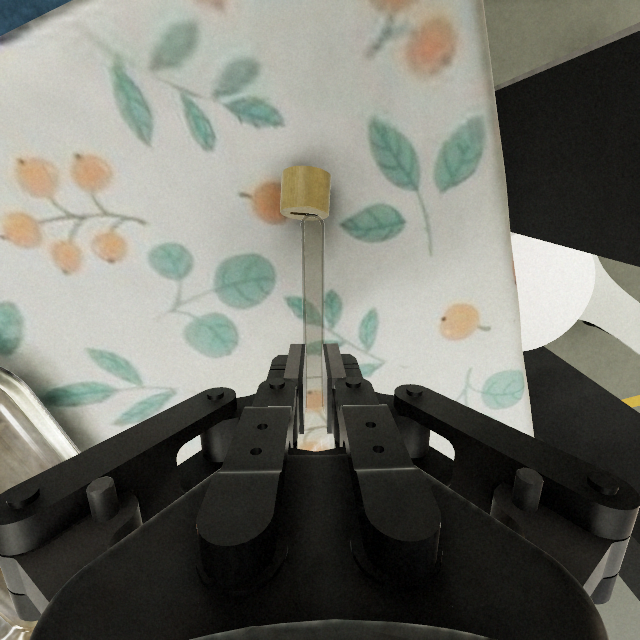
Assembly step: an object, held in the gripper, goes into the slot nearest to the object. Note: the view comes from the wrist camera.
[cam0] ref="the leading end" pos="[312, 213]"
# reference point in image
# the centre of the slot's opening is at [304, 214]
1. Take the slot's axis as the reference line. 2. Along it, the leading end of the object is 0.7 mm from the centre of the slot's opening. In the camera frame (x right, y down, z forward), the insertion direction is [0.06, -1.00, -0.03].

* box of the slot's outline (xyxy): [290, 212, 318, 216]
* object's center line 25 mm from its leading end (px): [312, 269]
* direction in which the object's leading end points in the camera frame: [-0.01, -1.00, 0.00]
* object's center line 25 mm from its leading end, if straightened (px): [309, 269]

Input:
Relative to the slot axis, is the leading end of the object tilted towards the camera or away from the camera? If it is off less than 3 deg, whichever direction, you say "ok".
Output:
ok

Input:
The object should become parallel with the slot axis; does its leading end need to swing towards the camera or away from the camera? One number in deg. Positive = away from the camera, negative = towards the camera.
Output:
-1

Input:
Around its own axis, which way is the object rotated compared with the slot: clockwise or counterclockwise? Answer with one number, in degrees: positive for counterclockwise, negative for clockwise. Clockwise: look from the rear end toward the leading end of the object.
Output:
-14

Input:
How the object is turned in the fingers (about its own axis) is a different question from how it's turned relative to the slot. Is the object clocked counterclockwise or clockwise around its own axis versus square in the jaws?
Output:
clockwise

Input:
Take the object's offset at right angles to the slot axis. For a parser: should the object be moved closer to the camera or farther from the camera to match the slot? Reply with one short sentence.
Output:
It should be moved farther from the camera.

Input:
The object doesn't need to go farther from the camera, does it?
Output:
Yes, it does.

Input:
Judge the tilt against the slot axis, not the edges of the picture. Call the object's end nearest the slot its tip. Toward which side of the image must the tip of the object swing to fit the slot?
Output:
Right

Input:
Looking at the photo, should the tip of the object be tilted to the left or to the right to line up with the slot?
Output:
To the right.

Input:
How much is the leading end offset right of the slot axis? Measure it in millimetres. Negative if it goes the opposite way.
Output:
4

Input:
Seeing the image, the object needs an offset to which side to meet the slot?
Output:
The left
